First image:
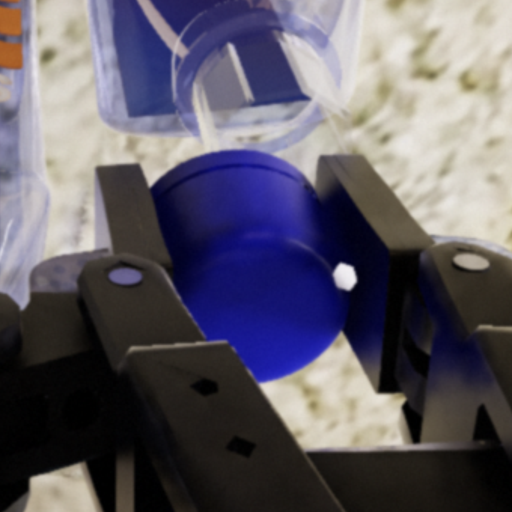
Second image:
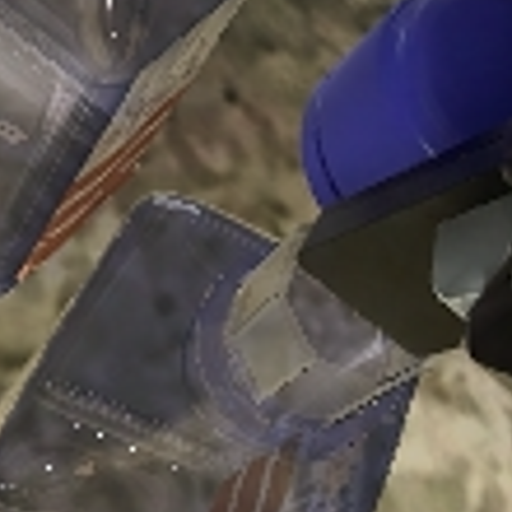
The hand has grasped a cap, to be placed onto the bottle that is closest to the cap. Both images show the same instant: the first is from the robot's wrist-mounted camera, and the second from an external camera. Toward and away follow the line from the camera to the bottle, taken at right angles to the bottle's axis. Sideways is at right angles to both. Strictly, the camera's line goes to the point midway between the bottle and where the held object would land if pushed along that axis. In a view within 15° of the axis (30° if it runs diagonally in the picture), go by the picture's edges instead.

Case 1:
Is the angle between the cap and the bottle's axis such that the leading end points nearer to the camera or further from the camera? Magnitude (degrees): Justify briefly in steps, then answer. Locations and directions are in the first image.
Leading end at [225, 229]
20 mm back along its center line: [248, 309]
If it were straight, that would be at [249, 312]
The difference has a component of 3.1 px nearer to the camera
At about 4.78 px/mm, that's 3.1 / 4.78 = 0.6 mm
Its rear end leans asin(0.6 / 20) = 2° that way, so its leading end points further from the camera
Answer: 2 degrees further
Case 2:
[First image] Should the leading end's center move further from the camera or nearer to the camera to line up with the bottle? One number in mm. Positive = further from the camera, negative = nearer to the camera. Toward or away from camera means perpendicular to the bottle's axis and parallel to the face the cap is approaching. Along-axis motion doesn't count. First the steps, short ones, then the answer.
The first image: leading end at [225, 229], bottle at [282, 150]
The second image: leading end at [416, 163], bottle at [370, 295]
Let g be the gap along the axis, d the offset away from the first image's camera, and s the offset to the right in the first image
s ≈ -13.1 mm
In the first image it looks 8.9 mm out along the axis: 0.61 g + 0.79 d + 0.05 s = 8.9
In the second image it looks 14.8 mm out along the axis: 0.52 g - 0.58 d - 0.62 s = 14.8
Solving: g = 14.1 mm, d = 1.2 mm
Answer: -1.2
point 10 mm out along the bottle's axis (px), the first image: [295, 184]
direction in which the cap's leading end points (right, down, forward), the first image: [-0.04, -0.55, 0.83]
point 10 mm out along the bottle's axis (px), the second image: [404, 269]
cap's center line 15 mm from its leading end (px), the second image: [477, 112]
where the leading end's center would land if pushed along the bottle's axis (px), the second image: [370, 205]
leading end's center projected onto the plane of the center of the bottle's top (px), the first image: [211, 179]
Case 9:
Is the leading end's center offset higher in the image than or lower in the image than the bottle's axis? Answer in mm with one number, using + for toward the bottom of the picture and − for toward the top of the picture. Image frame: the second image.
-9.3
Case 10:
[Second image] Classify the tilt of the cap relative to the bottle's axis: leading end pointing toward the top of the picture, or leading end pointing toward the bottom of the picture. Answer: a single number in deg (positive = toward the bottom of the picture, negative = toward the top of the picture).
-2
